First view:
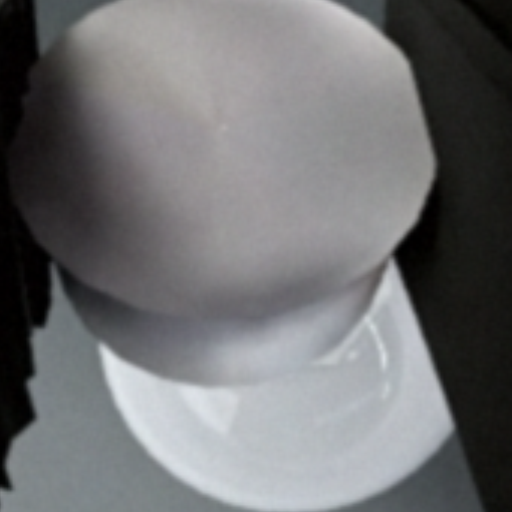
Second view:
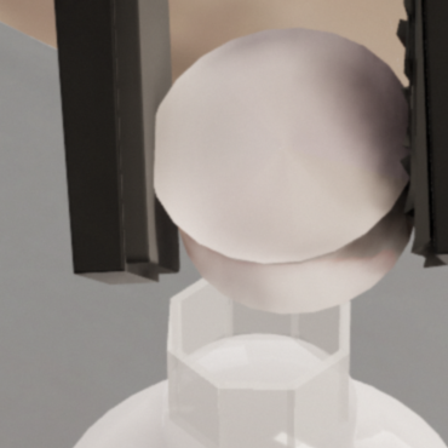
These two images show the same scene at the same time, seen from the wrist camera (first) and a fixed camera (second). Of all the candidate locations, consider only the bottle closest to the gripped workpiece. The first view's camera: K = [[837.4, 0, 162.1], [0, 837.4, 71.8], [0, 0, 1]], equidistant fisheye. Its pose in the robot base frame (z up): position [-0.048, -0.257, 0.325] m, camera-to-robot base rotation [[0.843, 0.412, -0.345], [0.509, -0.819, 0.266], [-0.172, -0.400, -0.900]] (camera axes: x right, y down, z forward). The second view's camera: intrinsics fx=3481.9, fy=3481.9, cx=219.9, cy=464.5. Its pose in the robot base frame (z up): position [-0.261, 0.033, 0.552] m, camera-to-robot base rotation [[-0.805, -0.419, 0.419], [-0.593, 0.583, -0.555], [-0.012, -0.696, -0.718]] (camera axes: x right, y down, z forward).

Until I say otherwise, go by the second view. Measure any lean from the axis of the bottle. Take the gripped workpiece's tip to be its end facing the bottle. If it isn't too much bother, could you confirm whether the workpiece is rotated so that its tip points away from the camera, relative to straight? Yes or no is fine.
Yes
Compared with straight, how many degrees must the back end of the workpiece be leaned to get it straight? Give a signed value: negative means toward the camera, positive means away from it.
+19°
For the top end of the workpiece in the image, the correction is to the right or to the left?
right
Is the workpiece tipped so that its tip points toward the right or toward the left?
Its tip points toward the right.
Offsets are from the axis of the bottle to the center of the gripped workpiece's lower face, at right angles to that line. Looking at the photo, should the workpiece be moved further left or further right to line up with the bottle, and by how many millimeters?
Further left, 5 mm
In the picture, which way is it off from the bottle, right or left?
right
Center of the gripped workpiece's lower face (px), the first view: (221, 232)
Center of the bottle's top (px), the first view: (283, 264)
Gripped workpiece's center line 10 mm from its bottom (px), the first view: (220, 170)
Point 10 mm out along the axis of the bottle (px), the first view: (280, 247)
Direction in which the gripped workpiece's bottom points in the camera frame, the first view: [0.06, 0.68, 0.73]
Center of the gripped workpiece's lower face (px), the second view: (298, 207)
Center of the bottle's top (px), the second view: (259, 325)
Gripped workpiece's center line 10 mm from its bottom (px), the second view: (288, 169)
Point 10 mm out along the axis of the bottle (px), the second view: (258, 271)
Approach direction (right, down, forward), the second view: [0.01, 0.70, 0.72]
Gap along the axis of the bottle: 21 mm
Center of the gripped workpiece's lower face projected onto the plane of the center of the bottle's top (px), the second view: (297, 324)
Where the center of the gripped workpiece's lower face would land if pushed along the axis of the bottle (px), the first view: (240, 271)
